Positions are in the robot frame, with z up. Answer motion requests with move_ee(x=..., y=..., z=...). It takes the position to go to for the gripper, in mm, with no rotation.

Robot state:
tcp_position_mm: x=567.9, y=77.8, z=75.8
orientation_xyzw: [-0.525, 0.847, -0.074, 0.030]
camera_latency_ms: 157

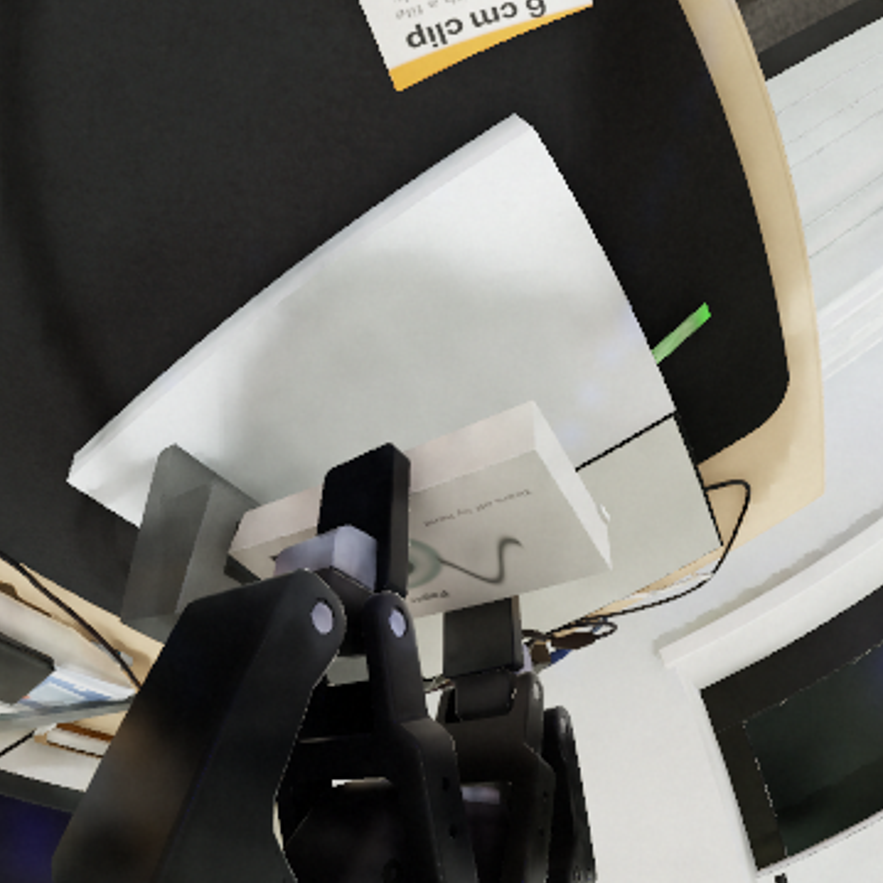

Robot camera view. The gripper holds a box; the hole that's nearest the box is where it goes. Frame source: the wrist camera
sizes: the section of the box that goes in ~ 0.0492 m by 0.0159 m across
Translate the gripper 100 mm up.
move_ee(x=567.9, y=77.8, z=175.8)
